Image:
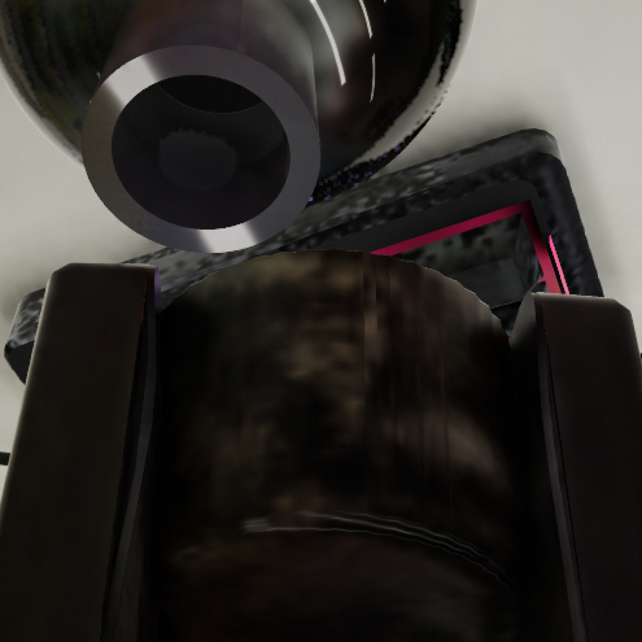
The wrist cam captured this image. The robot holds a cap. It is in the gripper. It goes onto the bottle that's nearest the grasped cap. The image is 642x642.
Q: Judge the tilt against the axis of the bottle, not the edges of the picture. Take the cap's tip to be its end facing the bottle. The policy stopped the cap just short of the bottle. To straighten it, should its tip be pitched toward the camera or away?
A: Its tip should be pitched away from the camera.
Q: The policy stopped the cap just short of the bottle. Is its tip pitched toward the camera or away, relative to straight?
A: Its tip is pitched toward the camera.
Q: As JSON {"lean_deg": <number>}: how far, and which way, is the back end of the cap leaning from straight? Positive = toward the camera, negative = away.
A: {"lean_deg": -12}
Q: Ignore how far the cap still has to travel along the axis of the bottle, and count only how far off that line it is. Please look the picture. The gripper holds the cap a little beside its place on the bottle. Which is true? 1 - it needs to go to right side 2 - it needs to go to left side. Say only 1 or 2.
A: 2
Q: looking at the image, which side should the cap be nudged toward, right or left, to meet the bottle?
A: left
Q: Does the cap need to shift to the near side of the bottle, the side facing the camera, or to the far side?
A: far
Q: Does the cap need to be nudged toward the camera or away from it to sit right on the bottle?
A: Away from it
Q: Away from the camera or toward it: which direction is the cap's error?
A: Toward the camera.
